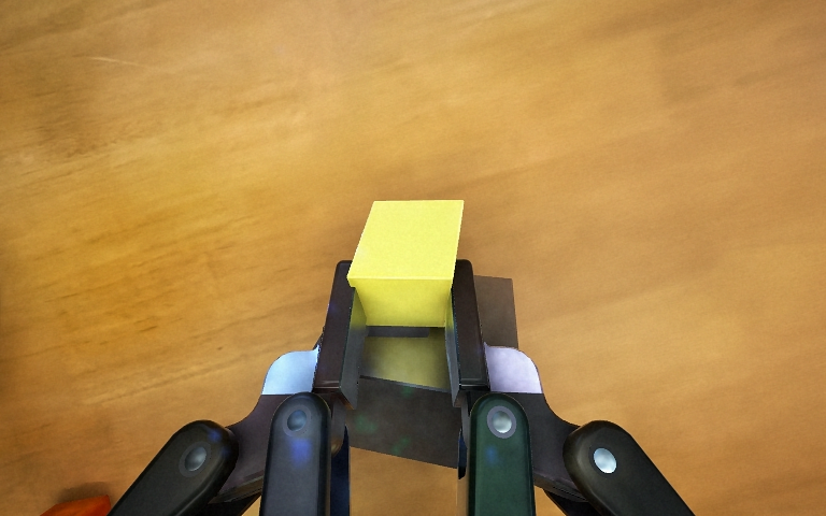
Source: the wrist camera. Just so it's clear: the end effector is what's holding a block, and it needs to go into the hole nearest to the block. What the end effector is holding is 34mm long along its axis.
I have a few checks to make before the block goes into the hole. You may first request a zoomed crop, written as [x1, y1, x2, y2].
[290, 120, 540, 370]
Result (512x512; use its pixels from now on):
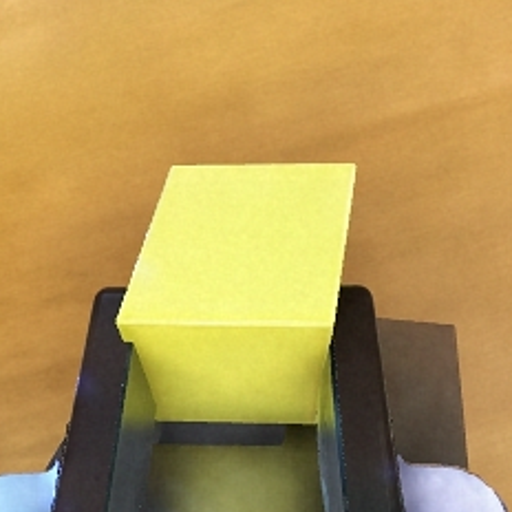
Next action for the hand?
Tilt the block's back end 23.4 degrees to the far side, pivoting on its leading end. Shift the block 6.8 mm left. Then slide it straight in.
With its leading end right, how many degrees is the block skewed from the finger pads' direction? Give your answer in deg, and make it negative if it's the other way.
0.2
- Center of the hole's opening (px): [215, 384]
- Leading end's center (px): [251, 350]
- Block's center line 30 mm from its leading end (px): [245, 251]
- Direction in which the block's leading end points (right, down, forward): [0.03, 0.56, 0.83]
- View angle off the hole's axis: 48.4 degrees
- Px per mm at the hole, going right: 5.4
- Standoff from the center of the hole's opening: 7.4 mm
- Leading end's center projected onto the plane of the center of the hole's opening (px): [252, 381]
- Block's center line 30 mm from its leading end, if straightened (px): [245, 199]
